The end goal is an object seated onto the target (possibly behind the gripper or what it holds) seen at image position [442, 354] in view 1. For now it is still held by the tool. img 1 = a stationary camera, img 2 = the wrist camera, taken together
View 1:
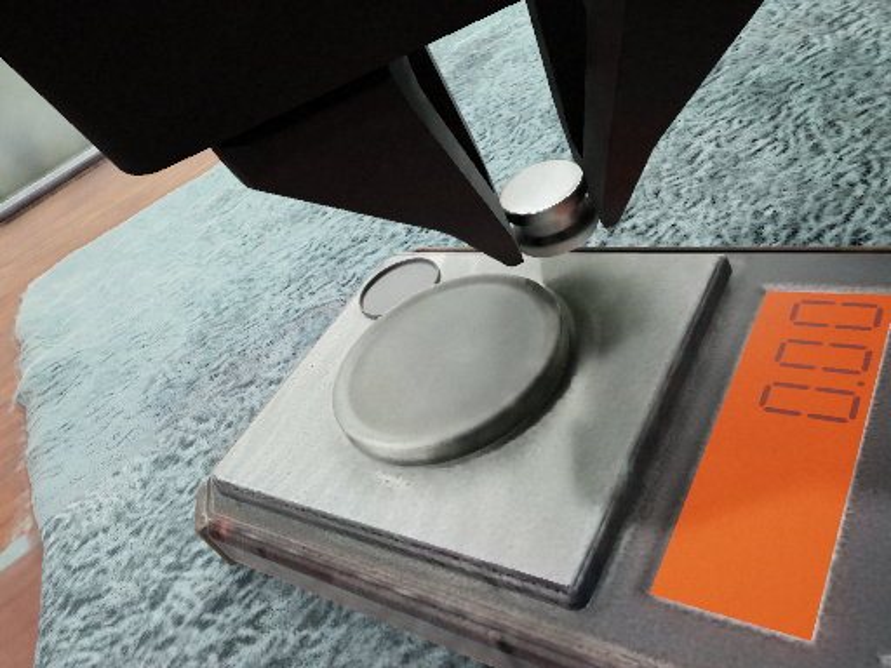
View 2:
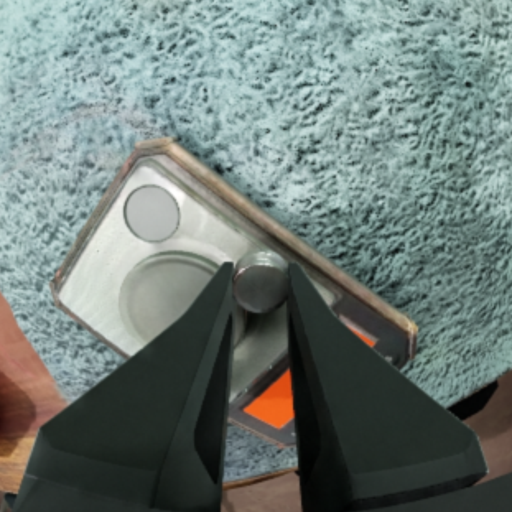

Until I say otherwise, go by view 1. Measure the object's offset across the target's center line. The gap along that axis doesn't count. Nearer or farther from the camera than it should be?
farther

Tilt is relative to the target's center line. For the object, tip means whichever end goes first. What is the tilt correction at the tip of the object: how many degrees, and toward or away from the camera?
3° toward the camera

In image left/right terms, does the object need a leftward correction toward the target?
Yes
